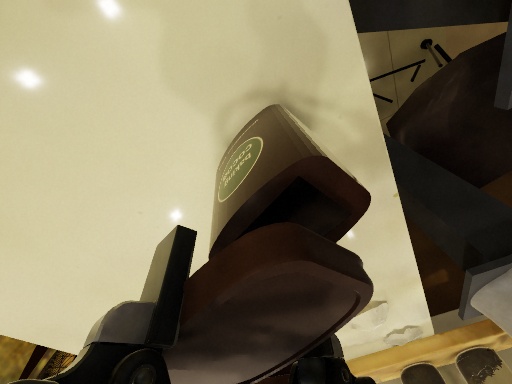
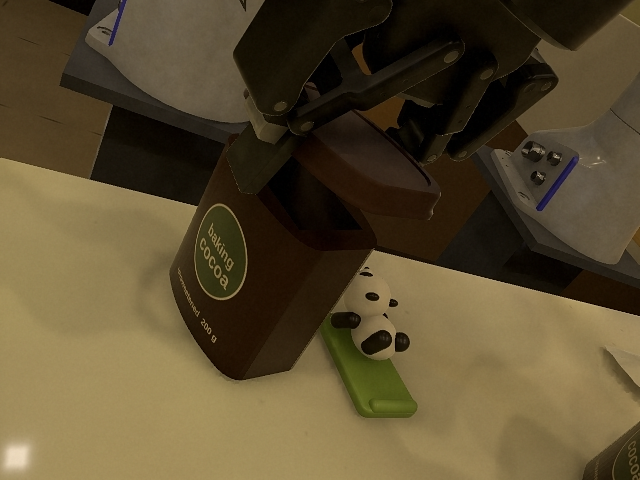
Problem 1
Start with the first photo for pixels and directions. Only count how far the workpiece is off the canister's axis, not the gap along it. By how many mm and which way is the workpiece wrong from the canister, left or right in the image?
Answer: 25 mm left

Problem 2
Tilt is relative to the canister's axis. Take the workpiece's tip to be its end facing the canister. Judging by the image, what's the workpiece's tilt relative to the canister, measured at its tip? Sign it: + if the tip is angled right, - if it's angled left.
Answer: -6°

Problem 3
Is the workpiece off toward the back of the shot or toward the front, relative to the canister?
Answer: Toward the back
